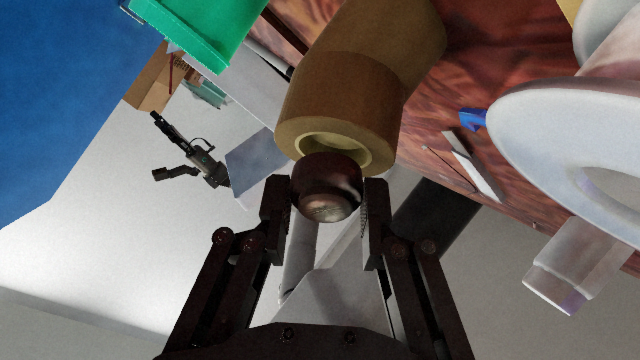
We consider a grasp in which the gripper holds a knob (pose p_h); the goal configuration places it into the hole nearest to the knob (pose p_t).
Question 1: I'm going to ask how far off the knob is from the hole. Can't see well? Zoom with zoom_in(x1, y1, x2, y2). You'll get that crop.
zoom_in(250, 80, 390, 220)
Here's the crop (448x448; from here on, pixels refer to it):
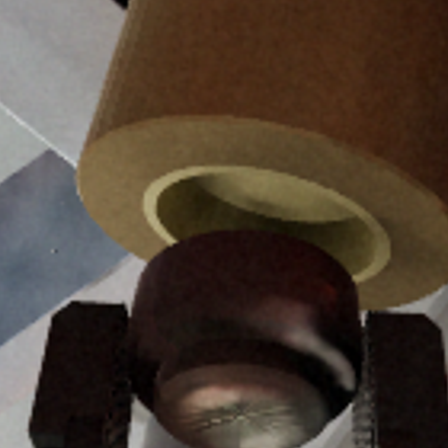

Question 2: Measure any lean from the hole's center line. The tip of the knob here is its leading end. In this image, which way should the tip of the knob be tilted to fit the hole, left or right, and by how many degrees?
Right, 8.2 degrees
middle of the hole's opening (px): (264, 233)
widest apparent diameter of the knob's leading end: 224 px
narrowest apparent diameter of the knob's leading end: 136 px
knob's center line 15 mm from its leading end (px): (241, 402)

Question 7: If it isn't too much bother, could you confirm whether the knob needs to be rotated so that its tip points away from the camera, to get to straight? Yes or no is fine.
No

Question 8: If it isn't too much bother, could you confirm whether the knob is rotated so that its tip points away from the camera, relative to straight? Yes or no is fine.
Yes
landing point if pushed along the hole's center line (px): (266, 217)
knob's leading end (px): (246, 302)

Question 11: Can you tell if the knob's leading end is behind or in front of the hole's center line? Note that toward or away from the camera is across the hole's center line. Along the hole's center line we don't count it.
in front
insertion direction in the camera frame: [0.22, -0.91, 0.35]
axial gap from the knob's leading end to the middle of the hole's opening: 12.5 mm
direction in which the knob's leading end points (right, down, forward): [0.06, -0.81, 0.59]
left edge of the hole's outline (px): (155, 207)
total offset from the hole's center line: 4.8 mm
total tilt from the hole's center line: 18.1°
